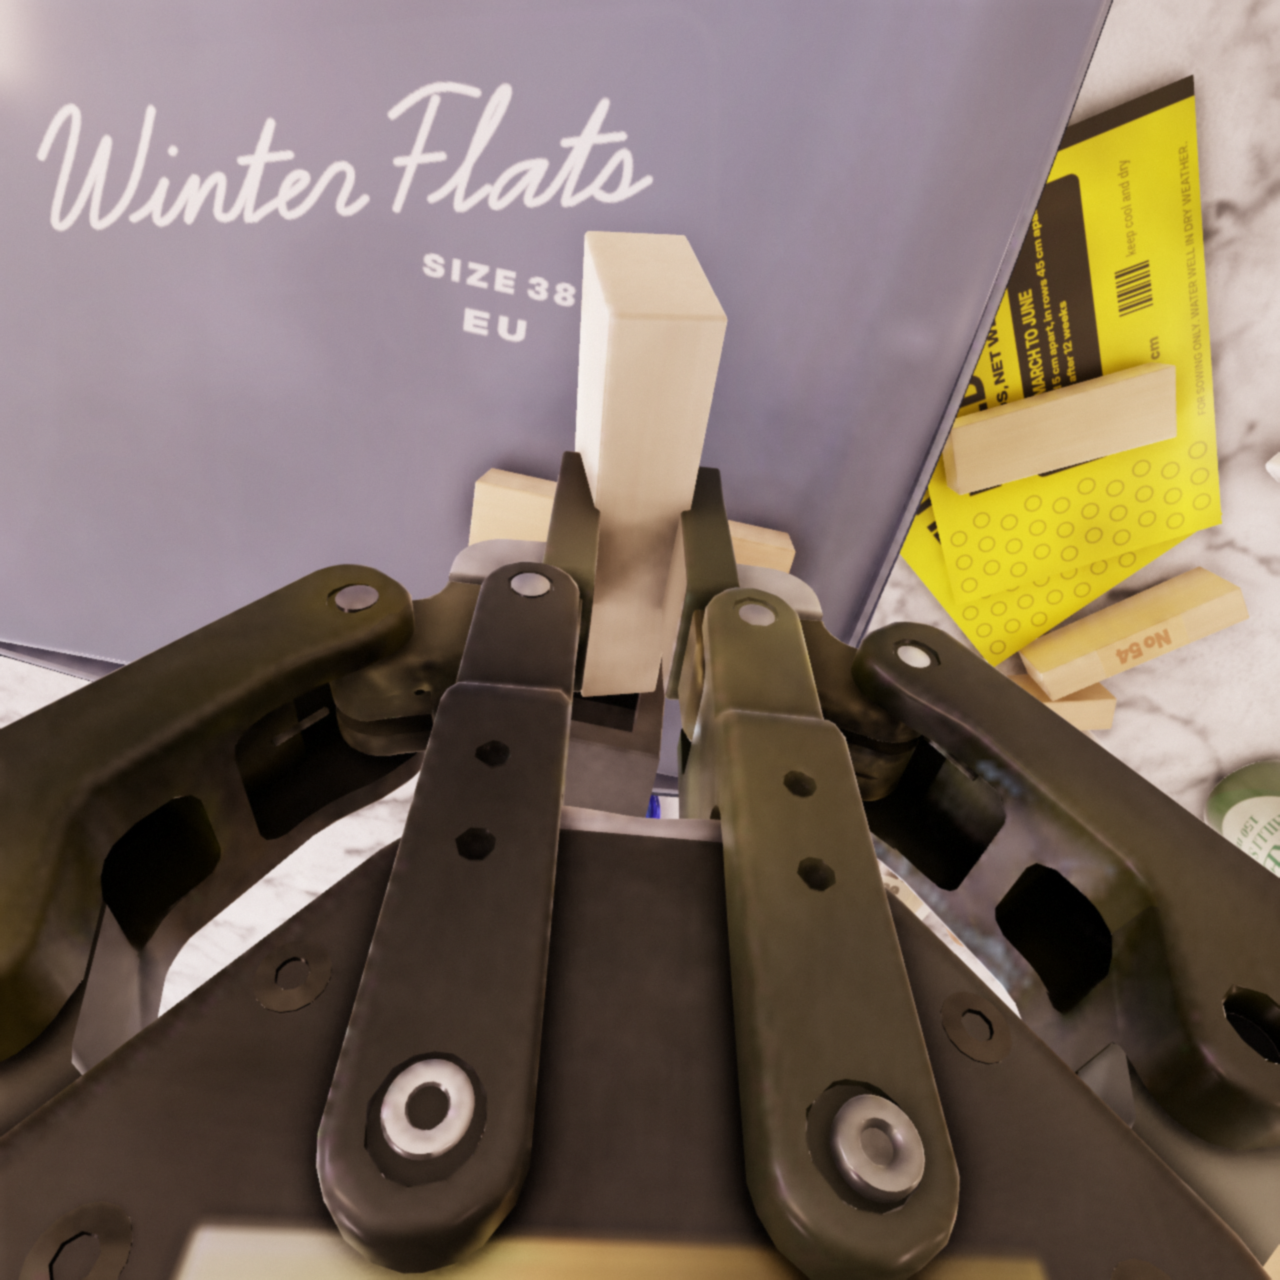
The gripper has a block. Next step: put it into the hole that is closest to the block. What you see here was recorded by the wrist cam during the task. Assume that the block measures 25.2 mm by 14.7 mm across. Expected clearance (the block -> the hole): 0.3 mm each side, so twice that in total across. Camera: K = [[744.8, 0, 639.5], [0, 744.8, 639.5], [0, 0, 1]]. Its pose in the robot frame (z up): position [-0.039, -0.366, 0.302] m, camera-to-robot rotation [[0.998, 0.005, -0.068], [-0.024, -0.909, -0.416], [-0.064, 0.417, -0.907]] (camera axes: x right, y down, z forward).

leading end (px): (609, 646)
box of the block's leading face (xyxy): [567, 601, 655, 698]
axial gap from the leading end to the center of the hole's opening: 7.2 mm
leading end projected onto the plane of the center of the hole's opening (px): (603, 676)
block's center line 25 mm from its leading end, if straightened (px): (632, 531)
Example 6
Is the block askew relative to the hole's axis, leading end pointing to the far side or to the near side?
far side
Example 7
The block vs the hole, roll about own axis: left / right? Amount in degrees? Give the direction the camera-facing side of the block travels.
right, 17°
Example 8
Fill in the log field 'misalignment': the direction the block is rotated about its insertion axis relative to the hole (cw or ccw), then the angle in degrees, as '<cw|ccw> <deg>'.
ccw 17
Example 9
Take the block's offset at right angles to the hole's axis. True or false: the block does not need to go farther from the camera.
True
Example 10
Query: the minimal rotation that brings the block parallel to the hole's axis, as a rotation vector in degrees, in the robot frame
[-23, 5, -3]
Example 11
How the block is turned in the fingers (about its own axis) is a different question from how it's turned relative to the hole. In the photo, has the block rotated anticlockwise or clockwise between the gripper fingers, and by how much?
It has rotated 11° anticlockwise between the fingers.
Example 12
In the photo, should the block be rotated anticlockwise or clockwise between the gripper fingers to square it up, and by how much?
It should be rotated 11° clockwise between the fingers.
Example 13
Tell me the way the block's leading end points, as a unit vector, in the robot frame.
[-0.15, -0.91, -0.40]
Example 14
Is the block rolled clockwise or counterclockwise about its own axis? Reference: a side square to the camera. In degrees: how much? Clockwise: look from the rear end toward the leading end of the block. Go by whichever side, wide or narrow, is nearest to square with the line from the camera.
counterclockwise, 13°
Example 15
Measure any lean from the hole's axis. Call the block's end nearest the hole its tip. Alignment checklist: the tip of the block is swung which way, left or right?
right
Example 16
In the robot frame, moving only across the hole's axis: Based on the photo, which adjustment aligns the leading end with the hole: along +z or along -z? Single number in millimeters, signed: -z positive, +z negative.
-6.2
